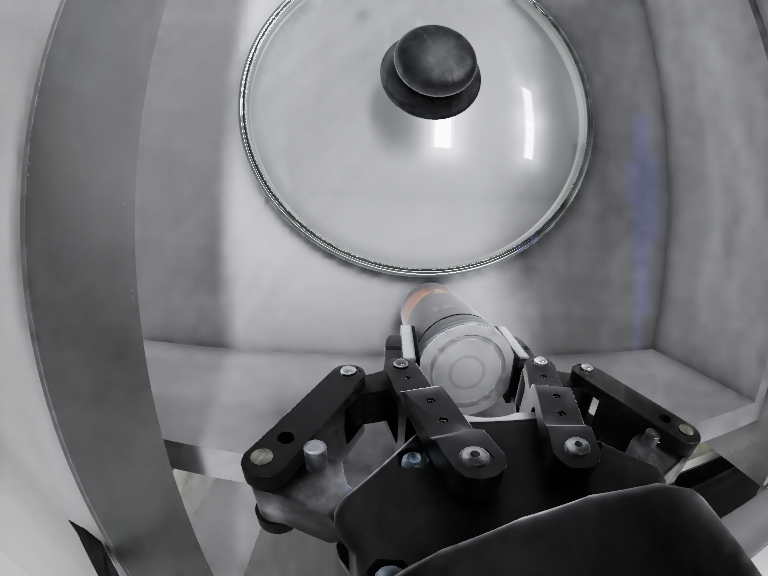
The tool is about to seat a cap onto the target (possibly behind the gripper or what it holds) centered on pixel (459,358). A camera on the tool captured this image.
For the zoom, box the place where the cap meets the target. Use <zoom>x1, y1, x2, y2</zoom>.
<zoom>350, 270, 520, 440</zoom>
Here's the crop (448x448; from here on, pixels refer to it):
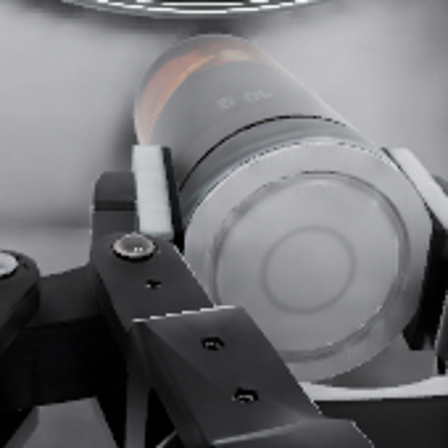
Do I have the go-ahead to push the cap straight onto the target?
No. Tilt the cap's rear end 3° up in the image, pivoting on its leading end. Then push it straight on.
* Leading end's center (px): (291, 236)
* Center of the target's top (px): (289, 233)
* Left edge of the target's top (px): (167, 236)
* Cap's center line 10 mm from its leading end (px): (304, 263)
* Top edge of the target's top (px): (296, 113)
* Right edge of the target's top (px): (404, 228)
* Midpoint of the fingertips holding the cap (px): (264, 191)
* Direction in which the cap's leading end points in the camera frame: [-0.01, -0.22, 0.98]
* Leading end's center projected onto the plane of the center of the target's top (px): (288, 231)
